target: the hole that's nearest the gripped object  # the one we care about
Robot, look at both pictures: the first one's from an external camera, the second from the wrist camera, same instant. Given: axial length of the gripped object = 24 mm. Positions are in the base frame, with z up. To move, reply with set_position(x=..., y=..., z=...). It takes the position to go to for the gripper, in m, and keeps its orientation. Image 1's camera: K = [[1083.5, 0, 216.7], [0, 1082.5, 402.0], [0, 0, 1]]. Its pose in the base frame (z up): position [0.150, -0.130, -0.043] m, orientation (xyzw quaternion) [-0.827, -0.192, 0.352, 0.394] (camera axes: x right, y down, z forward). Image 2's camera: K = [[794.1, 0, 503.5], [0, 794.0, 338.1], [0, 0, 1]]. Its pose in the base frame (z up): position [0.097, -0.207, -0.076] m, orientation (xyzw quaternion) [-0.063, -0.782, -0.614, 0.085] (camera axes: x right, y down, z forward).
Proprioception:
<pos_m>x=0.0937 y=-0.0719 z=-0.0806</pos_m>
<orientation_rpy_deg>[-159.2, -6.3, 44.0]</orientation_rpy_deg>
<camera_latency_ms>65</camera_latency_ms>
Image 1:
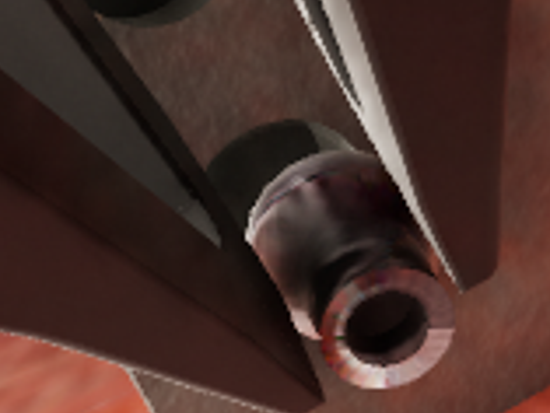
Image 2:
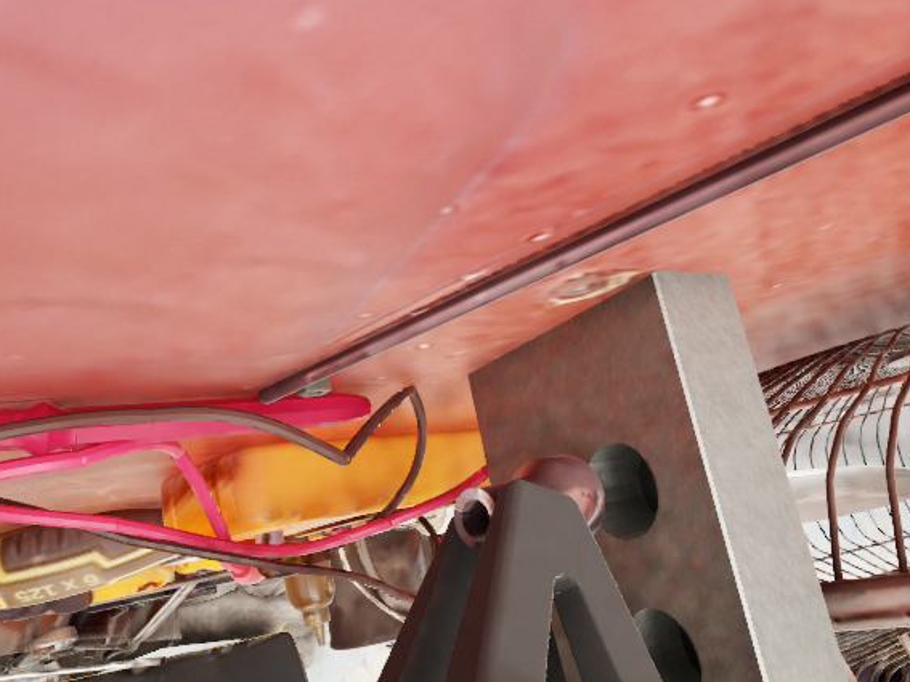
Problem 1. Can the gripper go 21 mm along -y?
set_position(x=0.0937, y=-0.0929, z=-0.0806)
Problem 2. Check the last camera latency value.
65 ms
